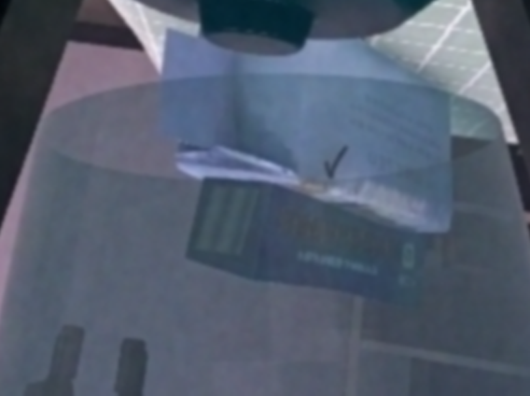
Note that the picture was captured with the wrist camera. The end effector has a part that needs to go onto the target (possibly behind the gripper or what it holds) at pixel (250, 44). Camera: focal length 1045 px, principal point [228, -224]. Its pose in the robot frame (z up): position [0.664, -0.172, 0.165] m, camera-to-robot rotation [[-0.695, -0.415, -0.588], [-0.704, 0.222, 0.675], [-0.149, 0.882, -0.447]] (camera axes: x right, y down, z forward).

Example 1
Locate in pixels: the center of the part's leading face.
[268, 137]
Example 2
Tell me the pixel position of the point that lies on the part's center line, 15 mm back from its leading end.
[271, 297]
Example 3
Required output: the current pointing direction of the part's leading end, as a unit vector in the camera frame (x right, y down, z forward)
[0.00, -0.85, 0.52]
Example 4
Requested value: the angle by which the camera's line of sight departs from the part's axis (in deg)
78
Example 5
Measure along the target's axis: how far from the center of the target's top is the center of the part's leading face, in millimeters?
7 mm
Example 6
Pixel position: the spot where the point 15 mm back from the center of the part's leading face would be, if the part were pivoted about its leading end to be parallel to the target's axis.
[247, 296]
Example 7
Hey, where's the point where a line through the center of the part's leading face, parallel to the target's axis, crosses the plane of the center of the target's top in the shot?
[277, 68]
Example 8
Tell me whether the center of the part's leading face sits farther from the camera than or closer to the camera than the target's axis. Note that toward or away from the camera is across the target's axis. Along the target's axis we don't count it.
Farther
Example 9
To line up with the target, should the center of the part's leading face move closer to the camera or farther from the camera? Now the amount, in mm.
9 mm closer
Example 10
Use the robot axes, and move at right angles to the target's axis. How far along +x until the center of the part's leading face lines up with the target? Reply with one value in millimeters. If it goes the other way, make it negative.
9
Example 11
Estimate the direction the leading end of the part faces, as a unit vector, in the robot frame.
[0.05, 0.16, -0.99]
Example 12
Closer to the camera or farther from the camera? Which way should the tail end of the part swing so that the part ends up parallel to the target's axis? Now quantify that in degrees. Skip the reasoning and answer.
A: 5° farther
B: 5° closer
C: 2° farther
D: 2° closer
A
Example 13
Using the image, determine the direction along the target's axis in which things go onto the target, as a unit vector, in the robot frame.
[0.00, 0.00, -1.00]
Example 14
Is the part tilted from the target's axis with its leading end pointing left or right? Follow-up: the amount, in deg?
9° left
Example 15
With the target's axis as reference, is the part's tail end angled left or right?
Right
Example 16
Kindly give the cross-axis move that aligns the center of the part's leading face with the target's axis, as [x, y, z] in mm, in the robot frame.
[8.8, -4.4, 0.0]
